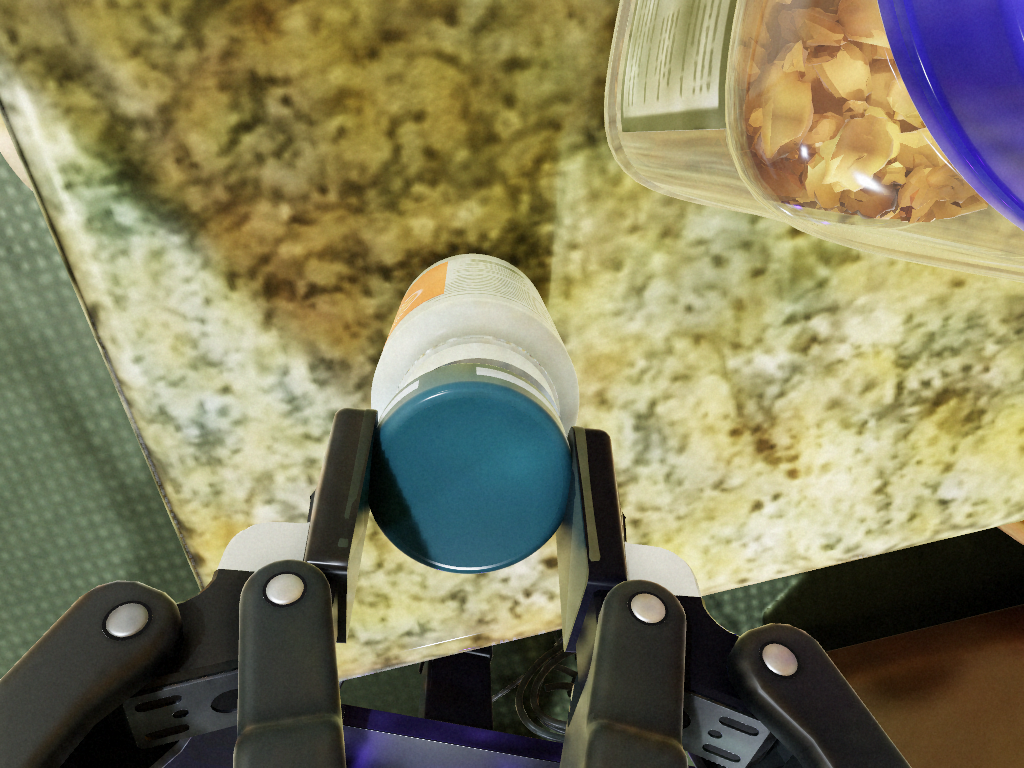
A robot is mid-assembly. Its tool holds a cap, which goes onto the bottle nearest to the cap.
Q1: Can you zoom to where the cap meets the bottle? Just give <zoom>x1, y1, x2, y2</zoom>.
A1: <zoom>350, 280, 670, 600</zoom>
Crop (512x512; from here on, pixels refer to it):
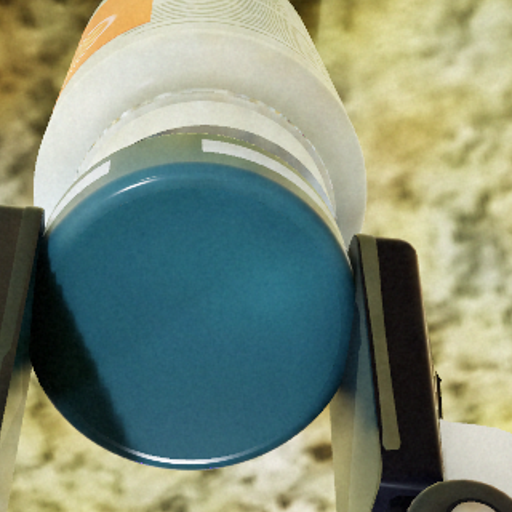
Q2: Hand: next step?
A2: Shift the cap 1.7 mm right. Then push it straight on.
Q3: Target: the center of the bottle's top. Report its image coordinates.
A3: (204, 257)
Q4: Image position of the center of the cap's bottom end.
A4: (191, 280)
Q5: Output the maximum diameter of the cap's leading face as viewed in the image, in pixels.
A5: 311 px
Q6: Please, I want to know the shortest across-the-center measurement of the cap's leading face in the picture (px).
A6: 285 px
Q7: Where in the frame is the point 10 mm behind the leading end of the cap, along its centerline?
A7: (192, 314)
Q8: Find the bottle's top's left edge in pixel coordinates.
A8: (64, 262)
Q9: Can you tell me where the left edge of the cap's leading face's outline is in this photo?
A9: (35, 286)
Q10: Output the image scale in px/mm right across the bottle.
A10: 7.6
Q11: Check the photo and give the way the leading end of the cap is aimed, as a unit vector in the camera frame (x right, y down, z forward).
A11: [-0.06, -0.31, 0.95]
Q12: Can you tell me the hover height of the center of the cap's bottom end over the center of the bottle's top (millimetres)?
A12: 8.7 mm
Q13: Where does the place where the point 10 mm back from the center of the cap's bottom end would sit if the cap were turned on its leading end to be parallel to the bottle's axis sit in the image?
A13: (192, 314)
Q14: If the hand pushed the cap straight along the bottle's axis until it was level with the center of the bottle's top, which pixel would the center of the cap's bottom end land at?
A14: (191, 254)
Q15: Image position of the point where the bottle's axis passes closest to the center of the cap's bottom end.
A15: (205, 283)
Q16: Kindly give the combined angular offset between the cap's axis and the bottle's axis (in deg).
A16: 0.1°
